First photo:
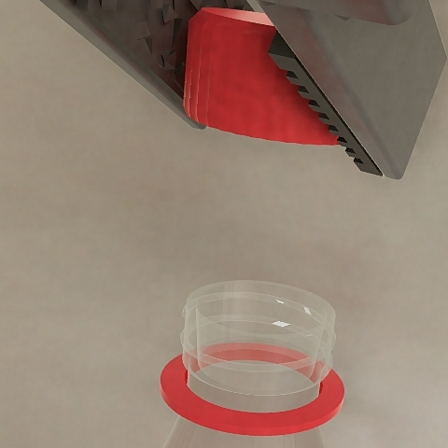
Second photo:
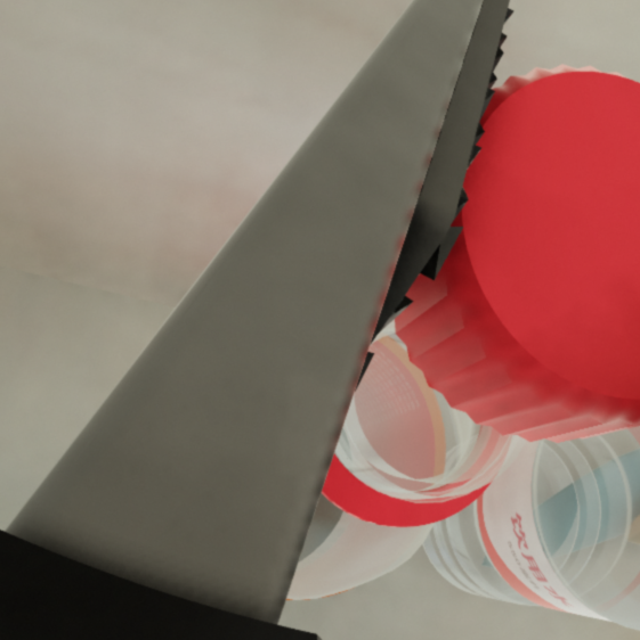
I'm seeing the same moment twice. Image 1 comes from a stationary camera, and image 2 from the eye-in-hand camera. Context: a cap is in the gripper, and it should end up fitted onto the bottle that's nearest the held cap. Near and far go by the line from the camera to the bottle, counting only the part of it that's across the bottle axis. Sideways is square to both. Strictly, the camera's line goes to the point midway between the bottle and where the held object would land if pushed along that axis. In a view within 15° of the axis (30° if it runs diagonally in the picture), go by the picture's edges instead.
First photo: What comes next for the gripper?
Shift the cap 6.2 mm closer to the camera. Then slide it straight on.
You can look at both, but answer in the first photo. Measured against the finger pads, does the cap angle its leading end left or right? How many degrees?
0°
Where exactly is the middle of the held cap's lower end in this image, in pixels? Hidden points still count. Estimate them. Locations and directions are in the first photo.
(277, 124)
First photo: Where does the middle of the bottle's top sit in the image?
(262, 307)
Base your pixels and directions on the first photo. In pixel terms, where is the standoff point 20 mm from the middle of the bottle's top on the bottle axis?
(274, 194)
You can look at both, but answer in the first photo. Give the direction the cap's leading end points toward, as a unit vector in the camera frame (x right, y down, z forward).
[-0.16, 0.93, 0.34]
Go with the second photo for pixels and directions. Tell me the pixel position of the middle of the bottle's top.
(443, 391)
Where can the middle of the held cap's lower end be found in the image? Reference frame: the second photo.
(535, 282)
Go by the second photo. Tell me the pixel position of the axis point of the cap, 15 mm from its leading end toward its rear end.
(614, 233)
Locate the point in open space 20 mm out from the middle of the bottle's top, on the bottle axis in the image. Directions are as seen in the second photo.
(507, 364)
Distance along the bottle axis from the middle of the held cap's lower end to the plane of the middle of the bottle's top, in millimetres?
30.3 mm
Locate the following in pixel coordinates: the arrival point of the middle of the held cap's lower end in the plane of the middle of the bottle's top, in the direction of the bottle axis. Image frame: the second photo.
(432, 343)
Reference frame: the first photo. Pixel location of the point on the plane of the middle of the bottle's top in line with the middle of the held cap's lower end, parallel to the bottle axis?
(260, 293)
